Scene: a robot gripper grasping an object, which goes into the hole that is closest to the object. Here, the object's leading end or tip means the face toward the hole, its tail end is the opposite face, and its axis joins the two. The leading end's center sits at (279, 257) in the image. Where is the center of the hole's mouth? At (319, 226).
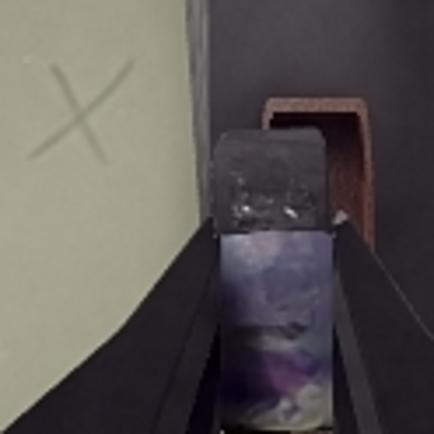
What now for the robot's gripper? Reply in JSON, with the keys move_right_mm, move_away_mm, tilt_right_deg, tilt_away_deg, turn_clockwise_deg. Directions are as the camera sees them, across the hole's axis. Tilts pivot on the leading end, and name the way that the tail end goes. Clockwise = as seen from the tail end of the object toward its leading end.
{"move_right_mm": 6.7, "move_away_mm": 0.9, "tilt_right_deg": 0, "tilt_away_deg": 0, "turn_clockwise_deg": 1}
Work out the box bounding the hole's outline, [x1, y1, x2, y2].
[266, 112, 370, 338]
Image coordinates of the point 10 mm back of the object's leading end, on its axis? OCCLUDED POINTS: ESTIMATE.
(278, 281)
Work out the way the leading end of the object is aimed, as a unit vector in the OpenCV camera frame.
[0.04, -0.07, 1.00]
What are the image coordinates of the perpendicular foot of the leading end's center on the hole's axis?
(323, 262)
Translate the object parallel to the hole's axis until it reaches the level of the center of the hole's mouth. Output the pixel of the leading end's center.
(281, 221)
